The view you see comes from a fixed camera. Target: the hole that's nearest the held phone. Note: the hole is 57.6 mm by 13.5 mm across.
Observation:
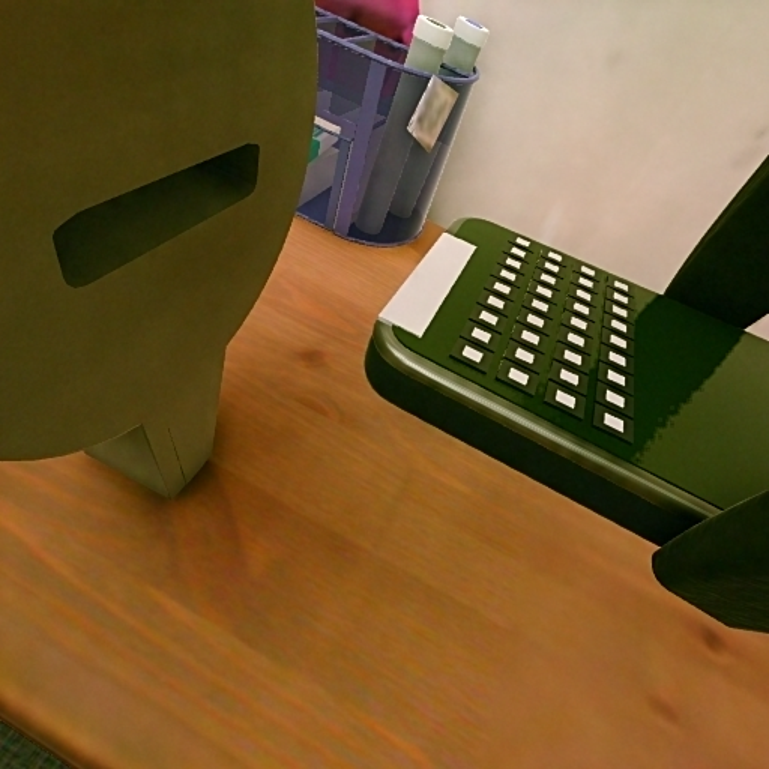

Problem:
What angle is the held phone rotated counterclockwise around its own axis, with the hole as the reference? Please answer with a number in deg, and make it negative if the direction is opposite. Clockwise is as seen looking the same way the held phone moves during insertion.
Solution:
1
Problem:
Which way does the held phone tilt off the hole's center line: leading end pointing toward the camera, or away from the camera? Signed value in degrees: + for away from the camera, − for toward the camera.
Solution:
1
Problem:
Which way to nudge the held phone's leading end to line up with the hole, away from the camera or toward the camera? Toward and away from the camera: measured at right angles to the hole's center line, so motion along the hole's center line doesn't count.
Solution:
Away
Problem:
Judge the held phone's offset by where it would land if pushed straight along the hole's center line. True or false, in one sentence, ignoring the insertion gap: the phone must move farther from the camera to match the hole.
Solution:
True, it must move farther from the camera.
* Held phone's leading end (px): (411, 279)
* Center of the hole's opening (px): (180, 203)
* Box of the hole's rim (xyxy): [52, 143, 258, 287]
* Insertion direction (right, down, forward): [-0.89, -0.44, 0.07]
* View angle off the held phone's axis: 82°
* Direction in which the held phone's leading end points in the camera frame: [-0.89, -0.44, 0.09]
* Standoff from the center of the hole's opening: 50.3 mm
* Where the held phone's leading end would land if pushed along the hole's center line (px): (183, 171)
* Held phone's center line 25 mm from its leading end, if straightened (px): (532, 336)
